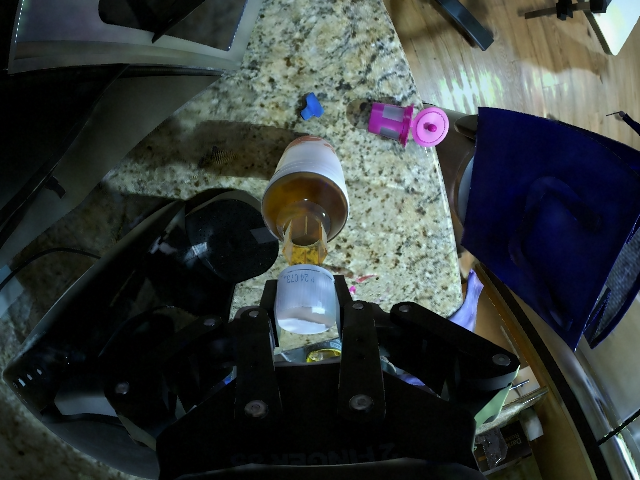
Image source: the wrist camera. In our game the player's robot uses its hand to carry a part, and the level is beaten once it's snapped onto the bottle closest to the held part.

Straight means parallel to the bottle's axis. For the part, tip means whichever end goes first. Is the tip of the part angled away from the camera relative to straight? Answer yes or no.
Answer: no

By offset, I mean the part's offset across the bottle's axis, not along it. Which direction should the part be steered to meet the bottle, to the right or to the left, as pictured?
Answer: It should be steered to the left.

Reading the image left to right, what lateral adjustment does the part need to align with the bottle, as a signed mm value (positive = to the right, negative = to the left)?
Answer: -1.5 mm

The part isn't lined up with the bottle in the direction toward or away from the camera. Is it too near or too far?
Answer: Too far

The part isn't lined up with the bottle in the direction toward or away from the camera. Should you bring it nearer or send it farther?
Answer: Nearer
